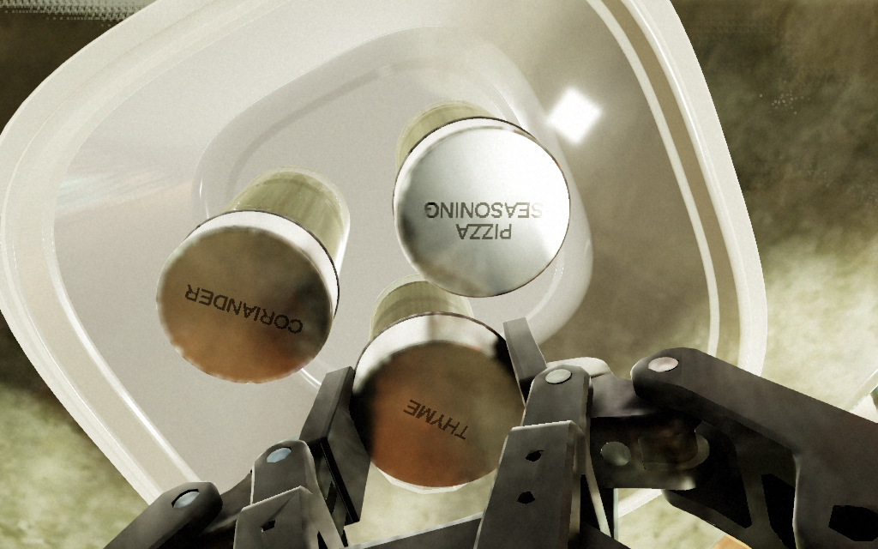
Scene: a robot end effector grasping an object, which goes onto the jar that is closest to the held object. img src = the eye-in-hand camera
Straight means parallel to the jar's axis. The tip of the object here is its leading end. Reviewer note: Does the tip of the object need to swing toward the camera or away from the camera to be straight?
The tip needs to swing 2° away from the camera.
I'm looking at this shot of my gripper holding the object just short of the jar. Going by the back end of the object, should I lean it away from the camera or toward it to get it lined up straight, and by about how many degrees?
Toward the camera, 2°
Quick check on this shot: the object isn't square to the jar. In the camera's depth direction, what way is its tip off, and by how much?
Toward the camera, 2°
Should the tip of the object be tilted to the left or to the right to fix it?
The tip should be tilted to the left.
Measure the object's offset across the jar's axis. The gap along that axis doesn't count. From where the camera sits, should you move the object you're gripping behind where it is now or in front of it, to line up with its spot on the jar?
Behind
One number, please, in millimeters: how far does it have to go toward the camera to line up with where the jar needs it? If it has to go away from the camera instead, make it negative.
-20.6 mm
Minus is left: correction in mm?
-2.7 mm
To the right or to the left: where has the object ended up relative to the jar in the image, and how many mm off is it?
To the right, 2.7 mm
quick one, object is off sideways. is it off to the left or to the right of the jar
to the right
